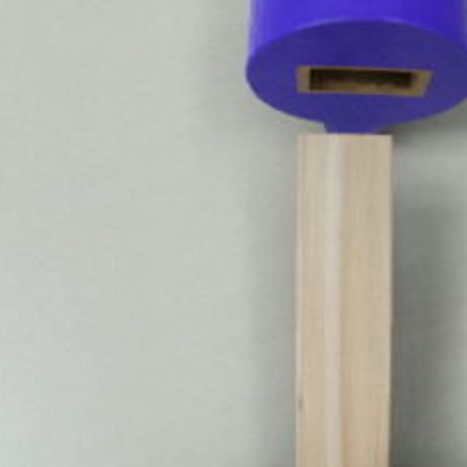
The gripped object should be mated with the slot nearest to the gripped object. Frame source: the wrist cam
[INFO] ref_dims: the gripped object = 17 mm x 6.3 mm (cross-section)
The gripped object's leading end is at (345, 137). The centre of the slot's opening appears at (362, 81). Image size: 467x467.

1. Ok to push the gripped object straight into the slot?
No. Swing the gripped object's rear end 6 deg toward the camera, pivoting on its leading end. Roll it 3 deg clockwise, as seen from its rear end. Move the gripped object 3.3 mm right and 5.9 mm toward the camera. Then slide it straight in.
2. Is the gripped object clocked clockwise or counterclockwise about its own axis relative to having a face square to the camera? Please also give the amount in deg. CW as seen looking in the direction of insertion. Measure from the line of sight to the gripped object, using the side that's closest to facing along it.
0 deg
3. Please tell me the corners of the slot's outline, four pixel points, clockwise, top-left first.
(308, 68), (420, 72), (412, 94), (308, 90)
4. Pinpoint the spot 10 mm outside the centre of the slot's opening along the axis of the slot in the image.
(363, 129)
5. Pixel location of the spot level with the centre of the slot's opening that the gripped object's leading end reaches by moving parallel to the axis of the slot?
(345, 95)
